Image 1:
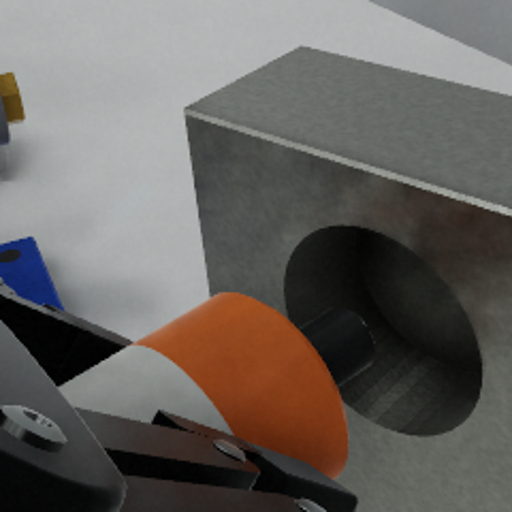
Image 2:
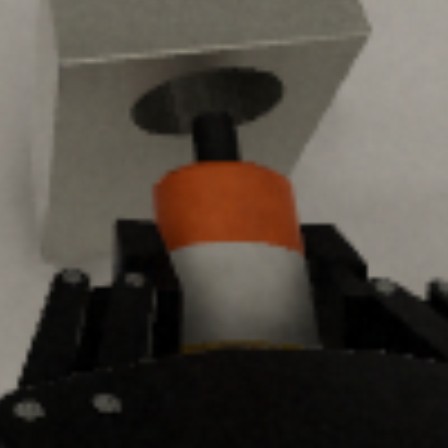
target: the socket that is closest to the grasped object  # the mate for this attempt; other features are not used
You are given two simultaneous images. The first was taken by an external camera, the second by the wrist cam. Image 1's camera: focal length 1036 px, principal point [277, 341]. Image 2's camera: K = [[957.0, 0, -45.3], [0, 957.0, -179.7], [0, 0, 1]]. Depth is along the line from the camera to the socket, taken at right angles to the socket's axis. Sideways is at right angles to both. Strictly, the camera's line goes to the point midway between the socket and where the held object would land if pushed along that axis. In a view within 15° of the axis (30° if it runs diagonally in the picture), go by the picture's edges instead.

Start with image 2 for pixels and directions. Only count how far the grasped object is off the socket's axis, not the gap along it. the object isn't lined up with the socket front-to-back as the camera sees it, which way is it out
forward, toward the camera
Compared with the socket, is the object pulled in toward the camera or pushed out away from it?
Pulled in
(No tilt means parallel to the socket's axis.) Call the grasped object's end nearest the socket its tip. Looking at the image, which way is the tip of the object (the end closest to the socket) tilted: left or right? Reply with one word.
right
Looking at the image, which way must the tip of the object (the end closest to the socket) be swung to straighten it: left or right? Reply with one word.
left
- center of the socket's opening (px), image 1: [377, 334]
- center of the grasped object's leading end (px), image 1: [352, 334]
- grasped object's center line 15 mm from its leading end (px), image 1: [267, 391]
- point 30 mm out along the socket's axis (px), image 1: [226, 461]
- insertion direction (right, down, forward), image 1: [0.64, -0.50, 0.58]
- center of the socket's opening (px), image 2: [207, 103]
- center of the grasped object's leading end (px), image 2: [212, 119]
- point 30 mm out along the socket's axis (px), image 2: [247, 251]
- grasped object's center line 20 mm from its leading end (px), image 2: [225, 219]
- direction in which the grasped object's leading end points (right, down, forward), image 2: [0.05, -0.77, 0.64]
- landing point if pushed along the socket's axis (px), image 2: [207, 98]
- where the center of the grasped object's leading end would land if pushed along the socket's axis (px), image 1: [373, 317]
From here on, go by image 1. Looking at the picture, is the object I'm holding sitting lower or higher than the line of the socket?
higher
